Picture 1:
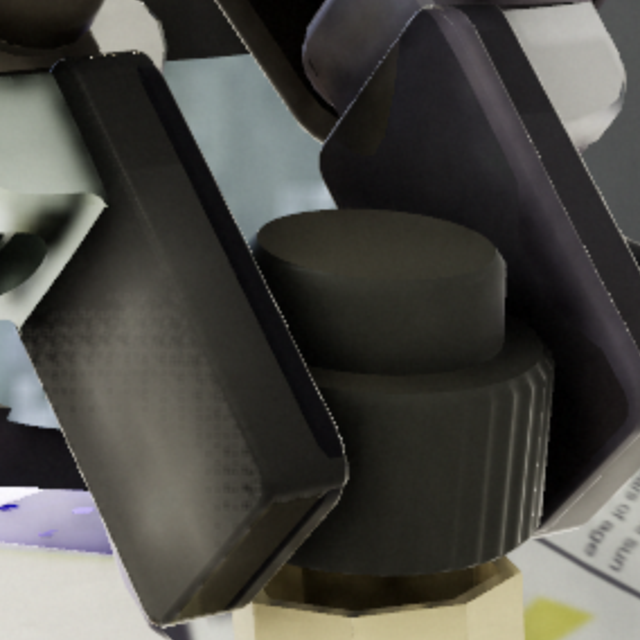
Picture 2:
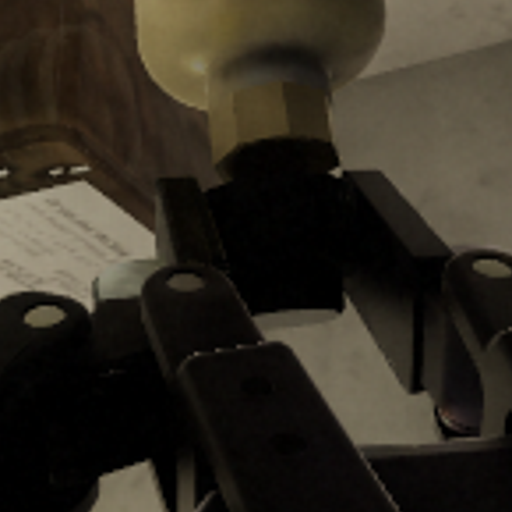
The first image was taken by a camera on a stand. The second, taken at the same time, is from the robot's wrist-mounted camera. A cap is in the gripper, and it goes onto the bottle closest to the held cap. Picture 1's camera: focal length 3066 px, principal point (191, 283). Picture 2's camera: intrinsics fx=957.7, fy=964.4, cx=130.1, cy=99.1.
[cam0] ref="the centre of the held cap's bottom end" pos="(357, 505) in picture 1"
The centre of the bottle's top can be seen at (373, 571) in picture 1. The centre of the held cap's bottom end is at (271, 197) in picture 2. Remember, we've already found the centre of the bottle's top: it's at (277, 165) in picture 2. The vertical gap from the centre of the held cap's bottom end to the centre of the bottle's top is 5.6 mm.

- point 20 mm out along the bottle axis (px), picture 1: (360, 313)
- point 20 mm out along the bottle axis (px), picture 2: (292, 276)
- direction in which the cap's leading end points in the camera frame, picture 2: [-0.07, -0.92, 0.38]
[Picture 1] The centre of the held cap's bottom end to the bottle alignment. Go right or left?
right
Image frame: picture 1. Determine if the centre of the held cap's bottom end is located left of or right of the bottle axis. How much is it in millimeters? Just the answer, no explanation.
left, 1.0 mm
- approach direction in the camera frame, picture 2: [-0.04, -0.85, 0.52]
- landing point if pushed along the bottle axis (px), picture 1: (361, 577)
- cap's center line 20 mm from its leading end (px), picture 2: (287, 316)
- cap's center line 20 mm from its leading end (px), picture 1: (376, 250)
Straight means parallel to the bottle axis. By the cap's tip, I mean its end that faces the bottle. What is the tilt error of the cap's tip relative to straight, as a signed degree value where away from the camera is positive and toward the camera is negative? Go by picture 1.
+6°
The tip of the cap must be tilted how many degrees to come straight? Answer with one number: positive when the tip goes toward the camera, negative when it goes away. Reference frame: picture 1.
+6°
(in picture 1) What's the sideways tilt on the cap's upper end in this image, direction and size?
Right, 7°
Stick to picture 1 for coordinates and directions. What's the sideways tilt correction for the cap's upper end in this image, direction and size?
Left, 7°
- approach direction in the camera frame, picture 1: [0.06, 0.98, 0.20]
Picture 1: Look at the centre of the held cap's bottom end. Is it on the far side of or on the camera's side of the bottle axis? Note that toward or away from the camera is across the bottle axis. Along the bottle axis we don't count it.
camera's side
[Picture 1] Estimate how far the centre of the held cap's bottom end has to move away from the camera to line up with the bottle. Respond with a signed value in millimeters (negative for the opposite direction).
1.5
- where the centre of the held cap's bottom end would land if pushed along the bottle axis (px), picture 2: (267, 167)
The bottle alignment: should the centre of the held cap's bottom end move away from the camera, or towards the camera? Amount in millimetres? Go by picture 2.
towards, 0.3 mm
